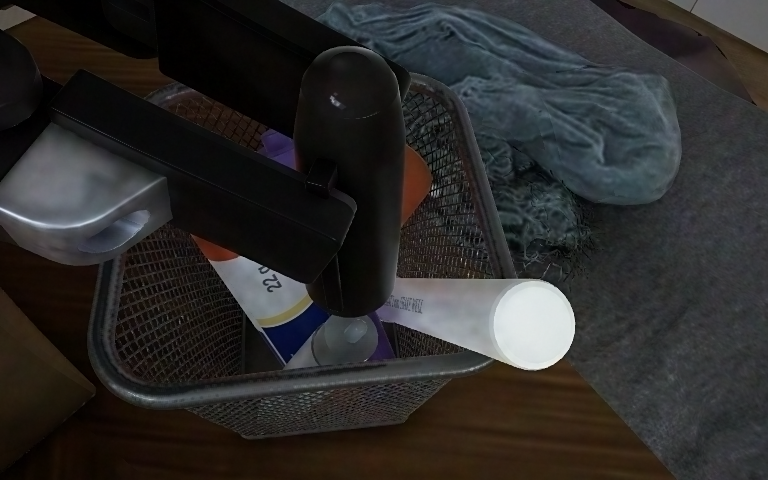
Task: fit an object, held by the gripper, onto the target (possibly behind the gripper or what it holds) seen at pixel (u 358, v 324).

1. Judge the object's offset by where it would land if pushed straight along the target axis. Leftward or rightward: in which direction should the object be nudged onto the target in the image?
Rightward

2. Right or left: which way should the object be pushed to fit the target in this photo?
It should be pushed to the right.
